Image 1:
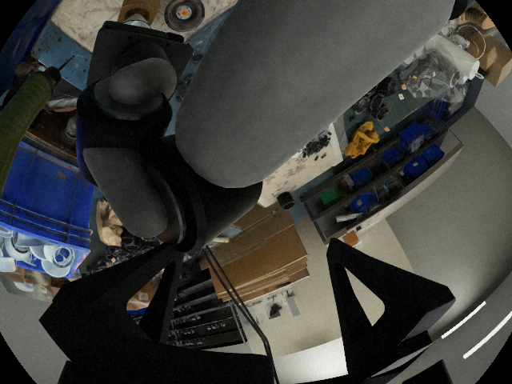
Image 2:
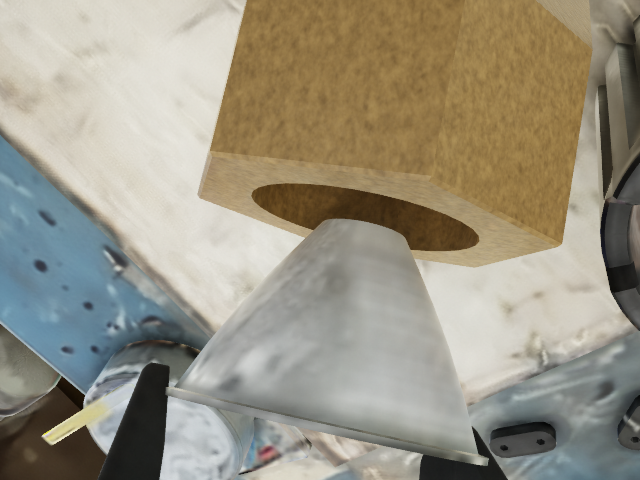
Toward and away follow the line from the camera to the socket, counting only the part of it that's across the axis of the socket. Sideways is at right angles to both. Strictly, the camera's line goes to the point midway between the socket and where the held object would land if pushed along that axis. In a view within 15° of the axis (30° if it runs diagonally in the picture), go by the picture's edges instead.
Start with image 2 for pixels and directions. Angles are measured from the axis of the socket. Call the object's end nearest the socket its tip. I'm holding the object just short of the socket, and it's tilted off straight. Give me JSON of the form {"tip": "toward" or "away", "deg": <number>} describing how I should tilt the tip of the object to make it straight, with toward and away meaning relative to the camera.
{"tip": "toward", "deg": 1.9}
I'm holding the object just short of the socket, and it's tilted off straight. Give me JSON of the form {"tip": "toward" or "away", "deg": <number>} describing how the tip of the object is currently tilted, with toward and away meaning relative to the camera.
{"tip": "away", "deg": 1.9}
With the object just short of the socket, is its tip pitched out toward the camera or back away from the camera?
Back away from the camera
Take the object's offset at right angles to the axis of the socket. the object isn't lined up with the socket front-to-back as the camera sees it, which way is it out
forward, toward the camera
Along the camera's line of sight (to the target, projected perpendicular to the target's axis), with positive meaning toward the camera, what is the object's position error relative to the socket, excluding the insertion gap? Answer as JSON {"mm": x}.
{"mm": 1.6}
